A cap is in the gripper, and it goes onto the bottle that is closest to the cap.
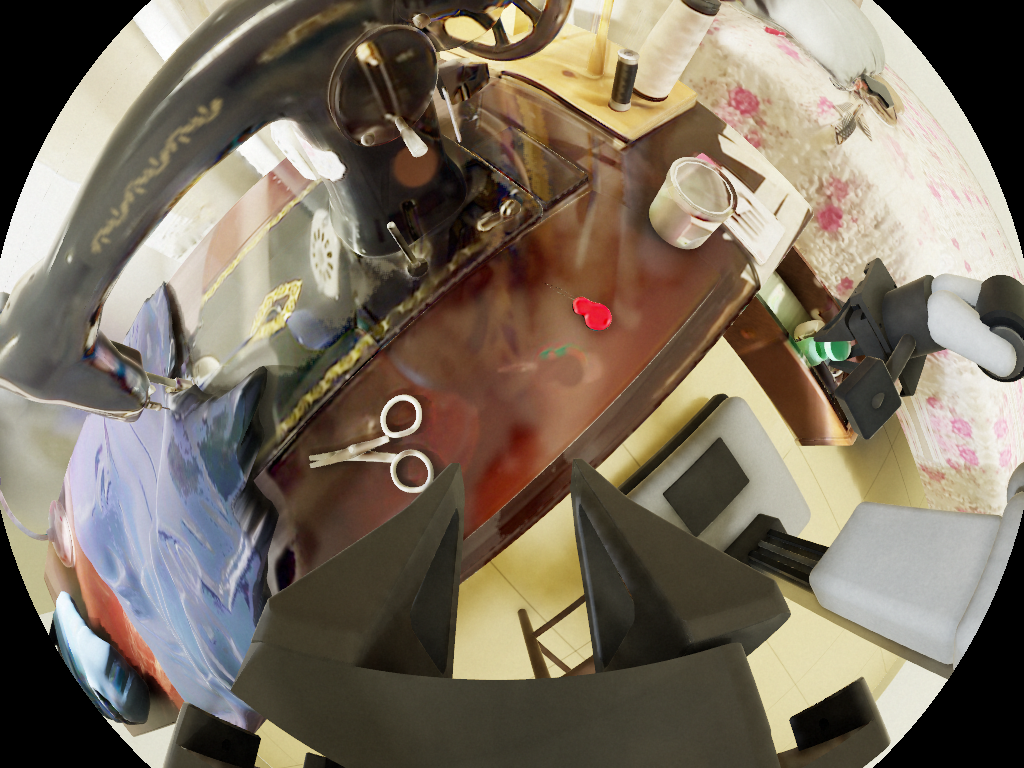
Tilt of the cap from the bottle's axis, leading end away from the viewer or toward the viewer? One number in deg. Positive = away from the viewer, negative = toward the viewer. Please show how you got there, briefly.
Leading end at (834, 345)
10 mm back along its center line: (840, 345)
If it were straight, that would be at (841, 343)
The difference has a component of 1.4 px toward the viewer
At about 0.55 px/mm, that's 1.4 / 0.55 = 2.5 mm
Its back end leans asin(2.5 / 10) = 14° that way, so its leading end points away from the viewer
=> 14

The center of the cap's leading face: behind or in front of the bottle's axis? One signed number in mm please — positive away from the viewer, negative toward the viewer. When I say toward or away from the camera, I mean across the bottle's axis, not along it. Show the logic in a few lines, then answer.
Leading end at (834, 345), bottle at (822, 348)
Gap along the axis ≈ 17.6 mm
Pushed straight on, it lands at (823, 349)
Its miss has a component of 0.5 px away from the viewer
Scale that way ≈ 0.56 px/mm
Offset = 0.5 / 0.56 = 0.9 mm
=> 0.9

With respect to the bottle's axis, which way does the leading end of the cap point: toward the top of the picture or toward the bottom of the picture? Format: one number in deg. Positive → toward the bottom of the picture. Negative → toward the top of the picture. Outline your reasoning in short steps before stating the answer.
Leading end at (834, 345)
10 mm back along its center line: (840, 345)
If it were straight, that would be at (841, 343)
The difference has a component of 1.4 px toward the bottom of the picture
At about 1.05 px/mm, that's 1.4 / 1.05 = 1.3 mm
Its back end leans asin(1.3 / 10) = 7° that way, so its leading end points toward the top of the picture
=> -7
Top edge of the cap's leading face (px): (831, 330)
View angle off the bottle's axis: 50°
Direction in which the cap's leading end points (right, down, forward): [0.23, -0.06, 0.97]
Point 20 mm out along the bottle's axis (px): (835, 343)
